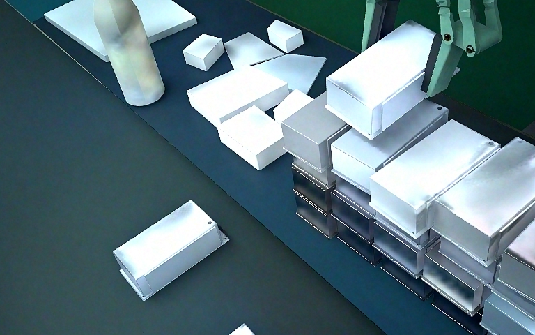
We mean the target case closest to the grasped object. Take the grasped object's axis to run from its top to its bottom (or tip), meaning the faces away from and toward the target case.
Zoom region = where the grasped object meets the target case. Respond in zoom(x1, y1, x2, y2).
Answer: zoom(280, 10, 520, 250)
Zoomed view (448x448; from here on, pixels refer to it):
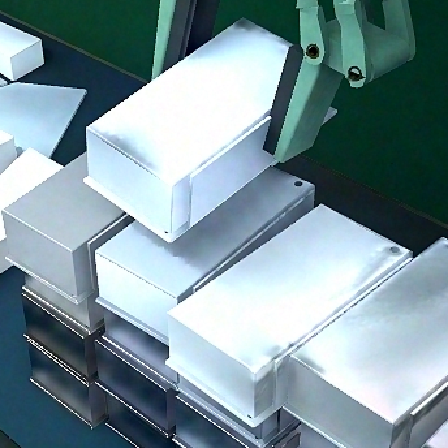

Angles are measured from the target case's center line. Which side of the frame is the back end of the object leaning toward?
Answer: Right

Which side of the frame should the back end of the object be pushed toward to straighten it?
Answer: Left

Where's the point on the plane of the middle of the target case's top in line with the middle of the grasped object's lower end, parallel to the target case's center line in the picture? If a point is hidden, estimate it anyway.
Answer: (212, 207)

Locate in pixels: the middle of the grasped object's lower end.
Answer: (211, 146)

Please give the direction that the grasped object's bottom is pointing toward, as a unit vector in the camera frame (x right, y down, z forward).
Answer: [0.12, 0.61, 0.78]

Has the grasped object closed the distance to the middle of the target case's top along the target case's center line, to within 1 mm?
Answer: no

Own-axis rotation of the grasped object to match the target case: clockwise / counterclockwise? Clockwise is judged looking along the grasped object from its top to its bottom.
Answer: counterclockwise

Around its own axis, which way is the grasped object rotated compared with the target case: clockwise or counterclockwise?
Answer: clockwise

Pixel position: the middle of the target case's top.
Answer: (208, 217)

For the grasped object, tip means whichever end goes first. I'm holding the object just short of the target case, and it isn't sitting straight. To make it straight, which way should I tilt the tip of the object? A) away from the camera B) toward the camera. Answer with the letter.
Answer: B

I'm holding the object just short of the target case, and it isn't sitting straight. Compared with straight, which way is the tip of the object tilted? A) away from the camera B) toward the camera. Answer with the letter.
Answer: A

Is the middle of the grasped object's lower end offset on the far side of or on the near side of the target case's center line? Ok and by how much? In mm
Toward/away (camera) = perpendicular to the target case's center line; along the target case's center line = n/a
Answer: 7.1 mm to the far side

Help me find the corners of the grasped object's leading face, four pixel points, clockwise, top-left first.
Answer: (82, 180), (247, 60), (338, 111), (170, 243)

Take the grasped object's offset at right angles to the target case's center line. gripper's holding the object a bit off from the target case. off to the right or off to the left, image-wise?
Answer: to the right

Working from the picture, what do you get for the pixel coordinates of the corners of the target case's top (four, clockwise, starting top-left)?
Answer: (93, 249), (230, 145), (321, 185), (182, 300)

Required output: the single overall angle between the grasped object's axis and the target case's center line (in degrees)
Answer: 8.6
